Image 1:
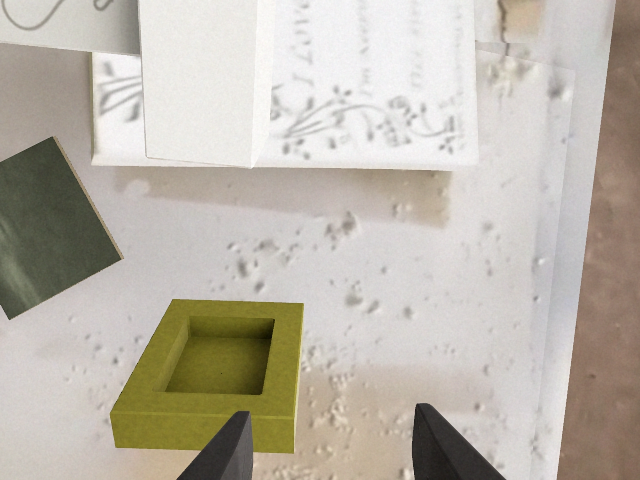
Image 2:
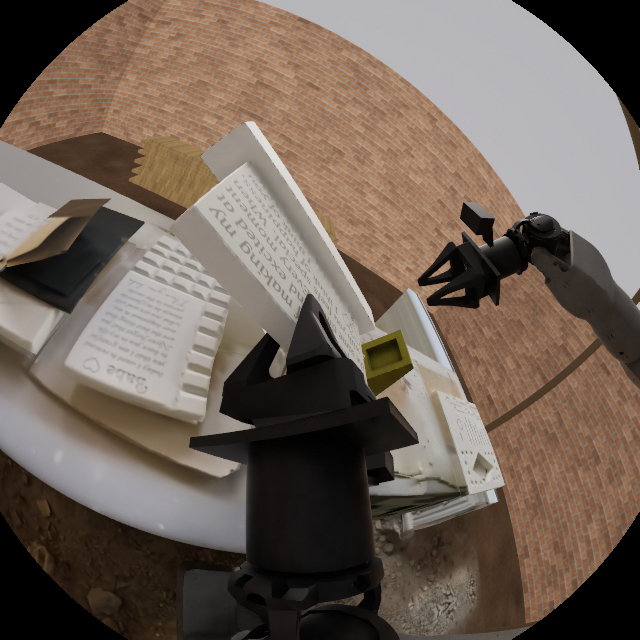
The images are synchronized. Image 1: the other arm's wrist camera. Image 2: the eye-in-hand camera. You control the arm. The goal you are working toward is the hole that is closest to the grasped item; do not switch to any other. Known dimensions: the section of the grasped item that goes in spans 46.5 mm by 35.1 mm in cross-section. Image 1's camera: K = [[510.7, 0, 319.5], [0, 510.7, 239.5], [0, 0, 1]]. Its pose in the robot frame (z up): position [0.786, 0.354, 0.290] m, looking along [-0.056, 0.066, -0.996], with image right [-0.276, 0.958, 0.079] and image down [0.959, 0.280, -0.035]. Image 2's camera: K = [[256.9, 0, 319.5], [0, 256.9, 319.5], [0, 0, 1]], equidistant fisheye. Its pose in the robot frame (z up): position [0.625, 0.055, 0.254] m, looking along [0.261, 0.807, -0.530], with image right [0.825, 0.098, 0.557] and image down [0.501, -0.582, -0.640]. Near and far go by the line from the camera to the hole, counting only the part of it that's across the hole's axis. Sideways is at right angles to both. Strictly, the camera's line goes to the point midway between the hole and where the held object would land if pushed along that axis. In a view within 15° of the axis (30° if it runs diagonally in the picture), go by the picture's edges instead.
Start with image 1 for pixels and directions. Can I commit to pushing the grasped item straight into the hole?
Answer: Not yet. Tilt the grasped item's tail end 4° to the left, pivoting on its leading end. Shift the grasped item 2 mm to the left and 8 mm nearer to the camera. Then push it straight in.
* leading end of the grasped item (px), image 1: (214, 146)
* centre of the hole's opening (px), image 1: (220, 350)
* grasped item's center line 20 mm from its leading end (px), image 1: (214, 89)
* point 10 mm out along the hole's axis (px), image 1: (218, 330)
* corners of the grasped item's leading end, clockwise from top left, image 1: (144, 159), (182, 127), (269, 136), (253, 169)
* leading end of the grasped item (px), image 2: (357, 326)
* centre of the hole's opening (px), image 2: (383, 354)
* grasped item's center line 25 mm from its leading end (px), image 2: (349, 313)
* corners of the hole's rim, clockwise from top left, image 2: (365, 349), (395, 337), (402, 359), (369, 371)
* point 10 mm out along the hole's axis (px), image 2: (381, 351)
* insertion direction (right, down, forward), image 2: [0.50, 0.56, 0.66]
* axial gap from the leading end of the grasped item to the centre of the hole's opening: 84 mm
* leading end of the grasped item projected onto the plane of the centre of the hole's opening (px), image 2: (378, 356)
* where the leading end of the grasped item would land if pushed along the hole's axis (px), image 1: (224, 340)
